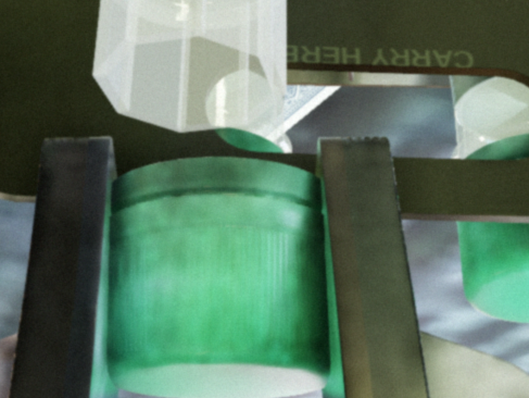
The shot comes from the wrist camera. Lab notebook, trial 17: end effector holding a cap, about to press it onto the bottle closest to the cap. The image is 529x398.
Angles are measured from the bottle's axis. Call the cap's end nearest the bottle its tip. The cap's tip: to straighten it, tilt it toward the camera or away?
Away, by 7°.

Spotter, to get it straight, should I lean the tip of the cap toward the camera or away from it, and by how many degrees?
Away from the camera, 7°

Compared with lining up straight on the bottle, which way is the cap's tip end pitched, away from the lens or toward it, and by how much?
Toward the lens, 7°

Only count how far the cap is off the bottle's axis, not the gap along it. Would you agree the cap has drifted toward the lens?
No

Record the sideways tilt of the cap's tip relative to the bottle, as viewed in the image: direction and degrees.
Left, 2°

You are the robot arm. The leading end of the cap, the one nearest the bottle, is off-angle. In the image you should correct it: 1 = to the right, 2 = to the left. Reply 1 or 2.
1

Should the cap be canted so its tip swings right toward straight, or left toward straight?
Right

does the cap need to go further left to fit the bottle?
yes
